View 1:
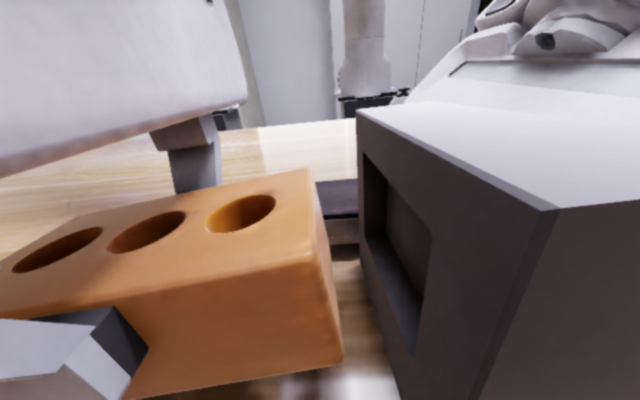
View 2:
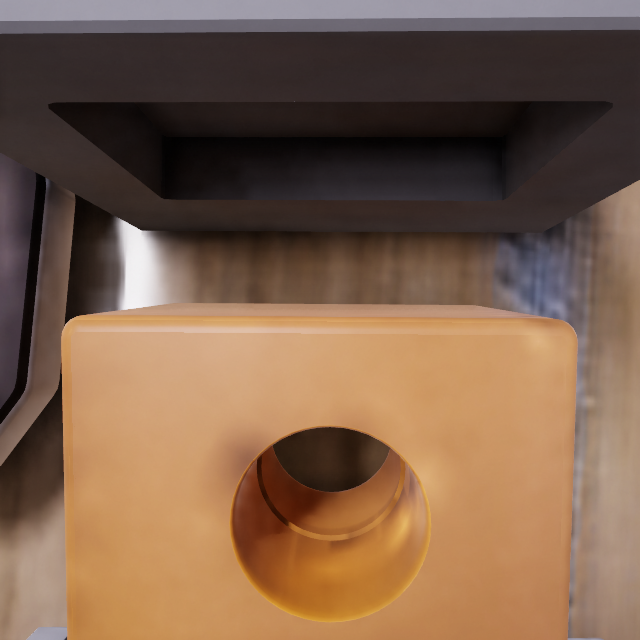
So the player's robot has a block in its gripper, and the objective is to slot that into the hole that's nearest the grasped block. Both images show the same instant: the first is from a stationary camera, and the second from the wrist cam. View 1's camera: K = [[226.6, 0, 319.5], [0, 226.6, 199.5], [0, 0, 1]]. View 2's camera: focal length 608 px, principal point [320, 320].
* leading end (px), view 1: [325, 245]
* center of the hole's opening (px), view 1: [382, 235]
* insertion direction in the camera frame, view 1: [0.99, -0.11, 0.00]
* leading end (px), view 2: [320, 309]
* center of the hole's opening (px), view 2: [329, 163]
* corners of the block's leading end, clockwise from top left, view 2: [56, 315], [163, 302], [485, 304], [582, 319]
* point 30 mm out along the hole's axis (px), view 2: [327, 396]
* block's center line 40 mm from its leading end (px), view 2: [319, 602]
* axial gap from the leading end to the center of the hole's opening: 0.0187 m
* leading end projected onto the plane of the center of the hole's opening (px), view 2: [322, 168]
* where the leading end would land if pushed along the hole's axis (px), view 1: [381, 239]
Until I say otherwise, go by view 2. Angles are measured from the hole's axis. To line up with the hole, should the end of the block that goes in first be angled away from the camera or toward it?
away
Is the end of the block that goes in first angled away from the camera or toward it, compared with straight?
toward
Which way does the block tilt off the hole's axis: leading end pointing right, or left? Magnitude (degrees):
0 degrees
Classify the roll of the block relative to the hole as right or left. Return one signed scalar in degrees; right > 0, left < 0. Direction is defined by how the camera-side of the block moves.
+1
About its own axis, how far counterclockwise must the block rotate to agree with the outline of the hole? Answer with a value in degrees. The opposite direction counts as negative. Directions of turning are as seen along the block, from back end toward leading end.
+1
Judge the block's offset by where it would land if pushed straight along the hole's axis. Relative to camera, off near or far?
Far
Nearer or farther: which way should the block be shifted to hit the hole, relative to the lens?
Nearer
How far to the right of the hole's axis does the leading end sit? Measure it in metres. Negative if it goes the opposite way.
-0.0009
